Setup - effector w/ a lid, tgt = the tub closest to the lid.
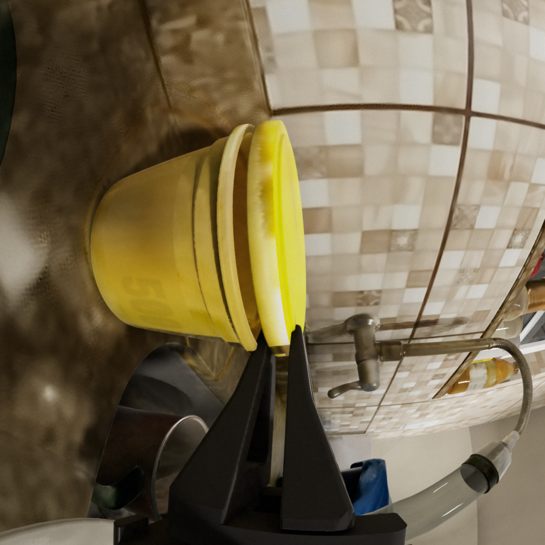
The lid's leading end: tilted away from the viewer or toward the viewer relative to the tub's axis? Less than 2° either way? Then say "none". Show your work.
If it were straight, the lid would be seen about 81° from end-on
It's seen about 81° from end-on
Its tail end leans 81 - 81 = 0°
Answer: none

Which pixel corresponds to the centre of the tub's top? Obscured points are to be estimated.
(268, 240)

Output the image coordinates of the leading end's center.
(277, 238)

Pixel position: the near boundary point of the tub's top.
(230, 243)

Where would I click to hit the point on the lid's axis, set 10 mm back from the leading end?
(297, 237)

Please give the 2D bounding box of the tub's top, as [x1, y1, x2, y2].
[229, 124, 285, 358]

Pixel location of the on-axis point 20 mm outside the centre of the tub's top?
(308, 237)

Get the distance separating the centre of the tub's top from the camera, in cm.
14.0 cm

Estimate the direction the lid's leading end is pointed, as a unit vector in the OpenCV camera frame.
[-0.98, 0.05, 0.18]

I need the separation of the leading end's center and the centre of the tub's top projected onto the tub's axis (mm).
4.0 mm

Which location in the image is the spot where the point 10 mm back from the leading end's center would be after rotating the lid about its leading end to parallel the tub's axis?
(297, 237)
